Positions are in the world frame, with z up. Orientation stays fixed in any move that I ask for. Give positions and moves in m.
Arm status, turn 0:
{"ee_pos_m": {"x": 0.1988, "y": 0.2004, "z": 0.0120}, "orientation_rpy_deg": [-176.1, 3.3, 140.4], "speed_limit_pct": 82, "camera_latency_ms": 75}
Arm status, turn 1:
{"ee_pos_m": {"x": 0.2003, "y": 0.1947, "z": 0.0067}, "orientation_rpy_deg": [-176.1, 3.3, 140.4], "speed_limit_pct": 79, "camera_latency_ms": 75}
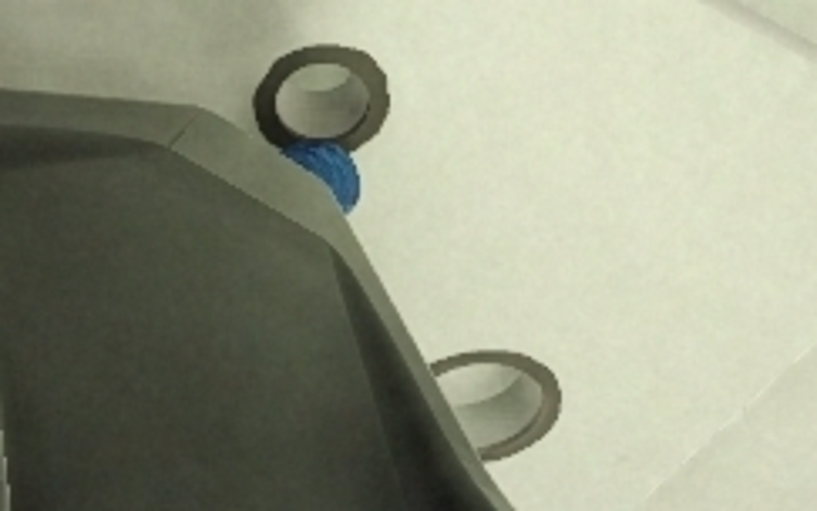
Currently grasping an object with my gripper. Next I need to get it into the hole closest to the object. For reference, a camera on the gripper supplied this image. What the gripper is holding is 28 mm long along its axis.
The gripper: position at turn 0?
{"x": 0.1988, "y": 0.2004, "z": 0.0120}

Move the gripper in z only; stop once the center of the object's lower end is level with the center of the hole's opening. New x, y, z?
{"x": 0.2003, "y": 0.1947, "z": 0.0022}

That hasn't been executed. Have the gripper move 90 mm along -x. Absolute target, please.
{"x": 0.1103, "y": 0.1947, "z": 0.0067}

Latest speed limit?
79%
